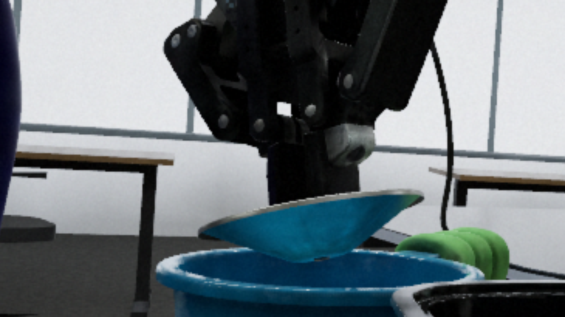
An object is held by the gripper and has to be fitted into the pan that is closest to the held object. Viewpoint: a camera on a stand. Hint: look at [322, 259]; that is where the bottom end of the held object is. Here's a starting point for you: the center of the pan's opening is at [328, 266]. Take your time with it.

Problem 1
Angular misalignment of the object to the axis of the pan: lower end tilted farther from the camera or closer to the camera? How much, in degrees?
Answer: 12.1 degrees closer
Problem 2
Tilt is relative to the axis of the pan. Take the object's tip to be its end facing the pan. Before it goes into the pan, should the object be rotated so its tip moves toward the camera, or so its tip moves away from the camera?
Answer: It should be rotated so its tip moves away from the camera.
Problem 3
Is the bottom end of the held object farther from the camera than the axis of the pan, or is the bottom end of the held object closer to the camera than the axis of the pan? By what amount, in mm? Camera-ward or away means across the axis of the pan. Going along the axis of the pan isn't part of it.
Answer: Hard to tell from this view: probably between 15.0 mm closer and 4.0 mm farther. A closer look or another angle would help.
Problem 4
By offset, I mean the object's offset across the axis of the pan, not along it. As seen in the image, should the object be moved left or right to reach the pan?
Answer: Right
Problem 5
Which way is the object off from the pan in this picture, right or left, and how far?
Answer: Left, 2.4 mm
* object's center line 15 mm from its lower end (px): [315, 221]
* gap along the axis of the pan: 2.8 mm
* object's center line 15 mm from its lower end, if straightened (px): [325, 220]
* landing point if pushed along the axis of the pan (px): [321, 267]
